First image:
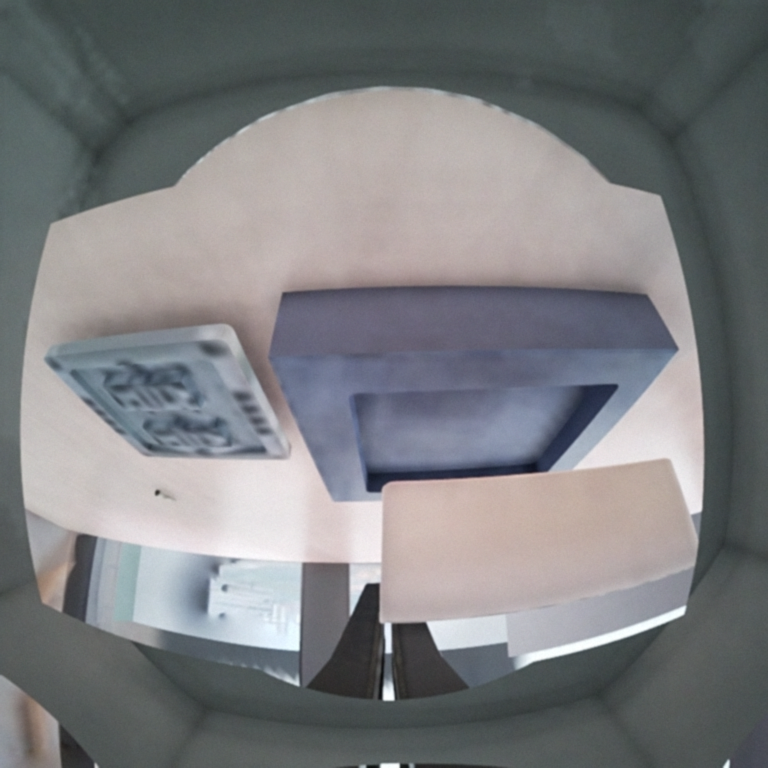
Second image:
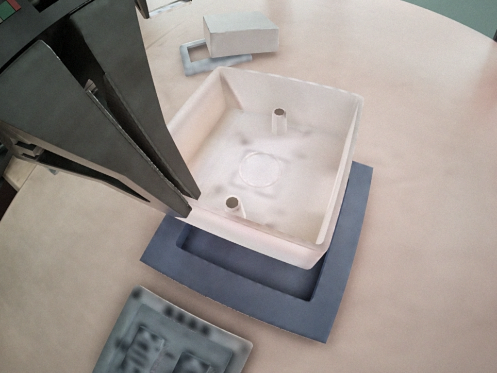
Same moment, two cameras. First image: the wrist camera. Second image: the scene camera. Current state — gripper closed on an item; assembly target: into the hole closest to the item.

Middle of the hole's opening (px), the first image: (472, 451)
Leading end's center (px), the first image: (507, 517)
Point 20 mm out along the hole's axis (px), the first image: (479, 500)
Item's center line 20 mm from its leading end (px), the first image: (514, 573)
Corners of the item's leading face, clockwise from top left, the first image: (382, 480), (673, 454), (566, 532), (386, 548)
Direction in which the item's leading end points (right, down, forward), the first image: [-0.01, -0.81, 0.58]
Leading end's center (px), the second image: (260, 171)
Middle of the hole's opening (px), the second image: (267, 210)
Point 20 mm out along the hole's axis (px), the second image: (267, 194)
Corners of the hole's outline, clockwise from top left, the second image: (234, 141), (349, 176), (311, 303), (173, 245)
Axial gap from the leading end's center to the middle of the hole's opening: 29.1 mm
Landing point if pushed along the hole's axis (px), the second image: (262, 197)
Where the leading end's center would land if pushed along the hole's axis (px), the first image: (495, 443)
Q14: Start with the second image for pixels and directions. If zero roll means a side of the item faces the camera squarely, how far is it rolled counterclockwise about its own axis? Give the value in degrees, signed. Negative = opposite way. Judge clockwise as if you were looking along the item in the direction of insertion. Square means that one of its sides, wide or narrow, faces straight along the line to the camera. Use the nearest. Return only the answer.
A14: -27
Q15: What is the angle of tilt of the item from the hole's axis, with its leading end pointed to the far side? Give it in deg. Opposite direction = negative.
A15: 0
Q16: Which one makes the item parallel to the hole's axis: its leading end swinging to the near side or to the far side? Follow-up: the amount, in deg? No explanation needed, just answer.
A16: 0 deg
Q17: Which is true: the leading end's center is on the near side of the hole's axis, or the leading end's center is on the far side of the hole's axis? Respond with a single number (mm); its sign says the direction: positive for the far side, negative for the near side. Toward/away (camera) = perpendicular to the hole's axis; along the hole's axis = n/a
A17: 9.6
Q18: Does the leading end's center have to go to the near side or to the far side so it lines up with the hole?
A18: Near side
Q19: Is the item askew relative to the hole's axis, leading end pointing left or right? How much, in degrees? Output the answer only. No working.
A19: Right, 1 deg
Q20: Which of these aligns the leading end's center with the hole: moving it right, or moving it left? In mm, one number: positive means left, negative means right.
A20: -3.1
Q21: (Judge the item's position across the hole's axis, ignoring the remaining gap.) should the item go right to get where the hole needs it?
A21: yes
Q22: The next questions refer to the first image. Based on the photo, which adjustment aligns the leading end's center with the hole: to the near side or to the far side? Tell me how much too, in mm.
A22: Far side, 4.5 mm
